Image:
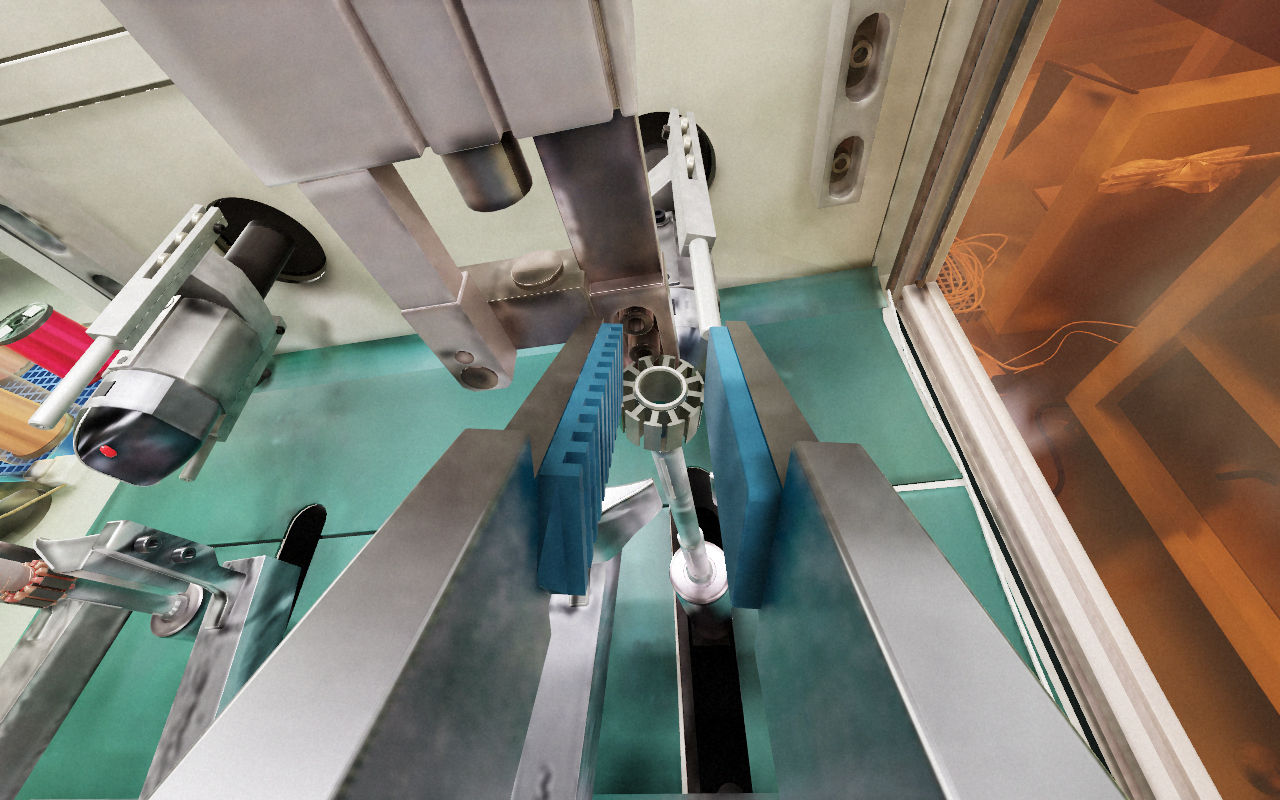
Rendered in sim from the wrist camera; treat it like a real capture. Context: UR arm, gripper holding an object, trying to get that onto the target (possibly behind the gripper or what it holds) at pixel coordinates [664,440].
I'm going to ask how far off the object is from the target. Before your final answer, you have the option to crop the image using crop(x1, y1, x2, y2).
crop(610, 330, 740, 460)
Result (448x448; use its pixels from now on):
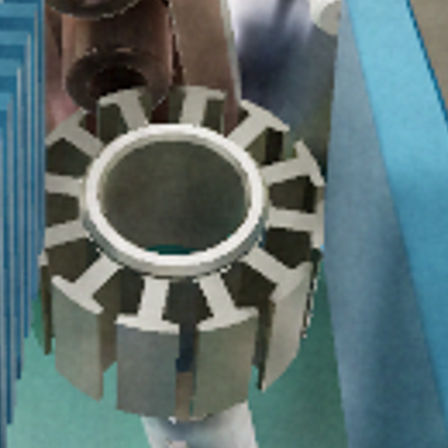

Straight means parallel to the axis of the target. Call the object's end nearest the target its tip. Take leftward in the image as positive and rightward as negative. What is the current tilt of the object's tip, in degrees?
10°

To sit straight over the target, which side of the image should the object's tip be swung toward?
Right

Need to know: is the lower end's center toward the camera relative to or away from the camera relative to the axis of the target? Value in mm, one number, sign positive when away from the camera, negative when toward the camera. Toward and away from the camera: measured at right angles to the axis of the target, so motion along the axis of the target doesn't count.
-0.4

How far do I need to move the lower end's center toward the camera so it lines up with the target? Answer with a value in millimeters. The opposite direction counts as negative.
-0.4

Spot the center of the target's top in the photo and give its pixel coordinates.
(187, 381)

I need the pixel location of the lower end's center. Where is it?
(168, 302)

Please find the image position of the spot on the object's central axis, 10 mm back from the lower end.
(173, 207)

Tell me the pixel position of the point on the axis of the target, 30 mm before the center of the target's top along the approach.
(112, 107)

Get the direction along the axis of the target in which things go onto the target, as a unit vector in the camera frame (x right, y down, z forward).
[0.17, 0.55, 0.82]

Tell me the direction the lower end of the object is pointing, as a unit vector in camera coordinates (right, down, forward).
[0.00, 0.57, 0.82]

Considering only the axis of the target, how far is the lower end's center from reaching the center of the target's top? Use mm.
10.8 mm

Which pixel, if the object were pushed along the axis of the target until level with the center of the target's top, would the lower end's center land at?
(191, 385)
